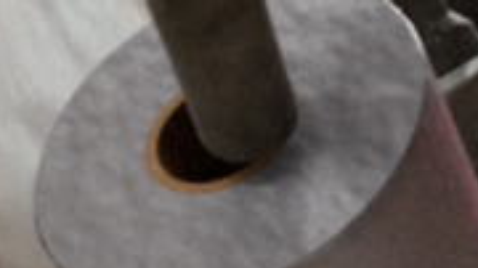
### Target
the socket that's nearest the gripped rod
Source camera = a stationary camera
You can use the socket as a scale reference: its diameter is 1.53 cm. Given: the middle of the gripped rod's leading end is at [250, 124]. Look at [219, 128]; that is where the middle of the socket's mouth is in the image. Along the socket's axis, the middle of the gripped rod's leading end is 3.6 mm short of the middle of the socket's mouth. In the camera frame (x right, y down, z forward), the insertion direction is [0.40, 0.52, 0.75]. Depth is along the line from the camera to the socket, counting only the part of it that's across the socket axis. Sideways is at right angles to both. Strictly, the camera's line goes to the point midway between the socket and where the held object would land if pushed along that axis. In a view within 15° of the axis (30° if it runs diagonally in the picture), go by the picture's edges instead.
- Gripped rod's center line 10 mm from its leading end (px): [226, 59]
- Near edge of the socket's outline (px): [242, 170]
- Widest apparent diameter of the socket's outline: 140 px
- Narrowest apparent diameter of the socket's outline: 92 px
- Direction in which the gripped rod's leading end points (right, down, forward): [0.26, 0.51, 0.82]
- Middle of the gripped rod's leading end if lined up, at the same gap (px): [206, 107]
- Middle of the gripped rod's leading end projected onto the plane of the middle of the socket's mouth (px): [262, 147]
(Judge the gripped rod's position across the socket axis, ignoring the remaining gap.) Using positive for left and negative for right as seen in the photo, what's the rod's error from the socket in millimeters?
-3 mm
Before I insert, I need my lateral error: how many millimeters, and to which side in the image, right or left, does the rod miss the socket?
3 mm, right
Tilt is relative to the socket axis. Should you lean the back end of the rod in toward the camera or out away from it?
away
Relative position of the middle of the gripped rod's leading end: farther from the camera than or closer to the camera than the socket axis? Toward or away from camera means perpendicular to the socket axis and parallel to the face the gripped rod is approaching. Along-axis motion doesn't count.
Closer
